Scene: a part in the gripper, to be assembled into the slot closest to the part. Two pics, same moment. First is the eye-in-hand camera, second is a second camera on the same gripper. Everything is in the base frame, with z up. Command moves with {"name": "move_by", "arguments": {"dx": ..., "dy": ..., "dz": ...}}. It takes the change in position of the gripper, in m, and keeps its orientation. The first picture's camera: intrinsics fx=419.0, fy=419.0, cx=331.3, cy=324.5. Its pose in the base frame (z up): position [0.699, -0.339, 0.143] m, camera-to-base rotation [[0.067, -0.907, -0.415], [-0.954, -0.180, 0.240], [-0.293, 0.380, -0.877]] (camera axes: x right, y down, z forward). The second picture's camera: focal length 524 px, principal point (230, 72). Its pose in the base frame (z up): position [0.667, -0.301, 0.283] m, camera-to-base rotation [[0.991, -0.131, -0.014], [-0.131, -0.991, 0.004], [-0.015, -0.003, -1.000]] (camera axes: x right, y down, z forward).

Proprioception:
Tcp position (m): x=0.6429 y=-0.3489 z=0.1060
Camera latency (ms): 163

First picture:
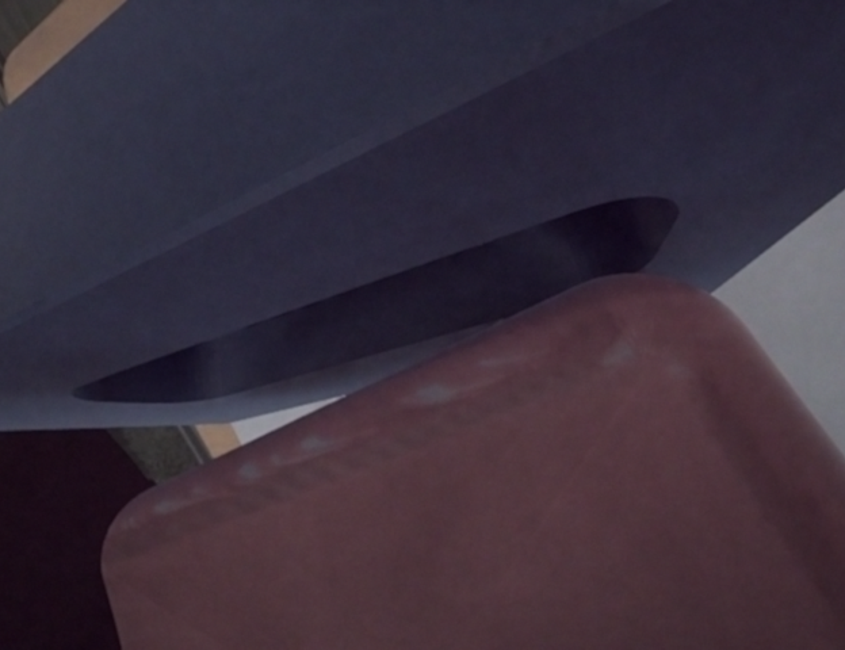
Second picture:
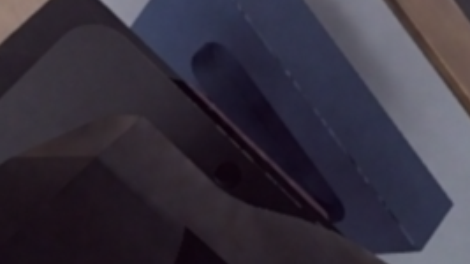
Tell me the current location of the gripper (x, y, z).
x=0.6429 y=-0.3489 z=0.1060
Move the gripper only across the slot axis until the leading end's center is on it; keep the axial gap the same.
{"name": "move_by", "arguments": {"dx": -0.0002, "dy": 0.0002, "dz": -0.0001}}
